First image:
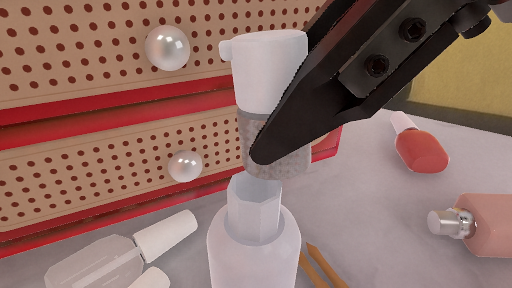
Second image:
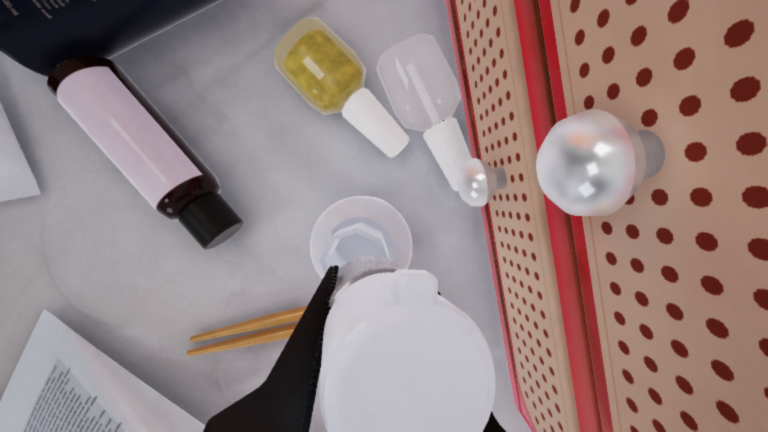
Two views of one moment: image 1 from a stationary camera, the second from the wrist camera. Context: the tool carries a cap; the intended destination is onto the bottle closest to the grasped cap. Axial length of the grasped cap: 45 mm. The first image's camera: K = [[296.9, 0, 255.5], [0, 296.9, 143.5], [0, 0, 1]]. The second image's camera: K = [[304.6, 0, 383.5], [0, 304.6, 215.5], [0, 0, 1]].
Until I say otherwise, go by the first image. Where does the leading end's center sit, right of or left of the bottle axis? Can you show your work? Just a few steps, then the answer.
Leading end at (276, 162), bottle at (255, 185)
Gap along the axis ≈ 5.2 mm
Pushed straight on, it lands at (276, 173)
Its miss has a component of 20.5 px right
Scale that way ≈ 2.71 px/mm
Offset = 20.5 / 2.71 = 7.6 mm
Final answer: Right

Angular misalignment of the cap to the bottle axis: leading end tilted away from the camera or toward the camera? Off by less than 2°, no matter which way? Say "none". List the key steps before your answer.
Leading end at (276, 162)
30 mm back along its center line: (270, 82)
If it were straight, that would be at (282, 86)
The difference has a component of 5.0 px away from the camera
At about 1.24 px/mm, that's 5.0 / 1.24 = 4.0 mm
Its rear end leans asin(4.0 / 30) = 8° that way, so its leading end points toward the camera
Final answer: Toward

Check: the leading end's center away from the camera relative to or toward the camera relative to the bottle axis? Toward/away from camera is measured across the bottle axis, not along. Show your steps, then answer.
The first image: leading end at (276, 162), bottle at (255, 185)
The second image: leading end at (370, 301), bottle at (354, 262)
Let g be the gap along the axis, d the offset away from the first image's camera, and s the offset to the right in the first image
s ≈ 7.5 mm
In the first image it looks 8.5 mm out along the axis: 0.74 g + 0.67 d - 0.03 s = 8.5
In the second image it looks 7.9 mm across the axis (right is positive): 1.0 d + 0.08 s = 7.9
Solving: g = 5.2 mm, d = 7.3 mm
Final answer: Away

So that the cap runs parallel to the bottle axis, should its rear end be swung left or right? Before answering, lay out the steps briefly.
Leading end at (276, 162)
30 mm back along its center line: (270, 82)
If it were straight, that would be at (282, 86)
The difference has a component of 11.4 px left
At about 3.15 px/mm, that's 11.4 / 3.15 = 3.6 mm
Its rear end leans asin(3.6 / 30) = 7° that way, so its leading end points right
Final answer: Right
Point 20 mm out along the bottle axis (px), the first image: (256, 139)
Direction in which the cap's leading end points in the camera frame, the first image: [0.10, 0.89, 0.44]
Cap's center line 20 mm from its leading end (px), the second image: (382, 326)
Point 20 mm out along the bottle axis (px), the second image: (346, 281)
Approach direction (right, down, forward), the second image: [-0.01, -0.06, 1.00]
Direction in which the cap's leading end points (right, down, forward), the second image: [-0.17, 0.01, 0.99]
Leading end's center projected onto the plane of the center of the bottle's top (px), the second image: (371, 295)
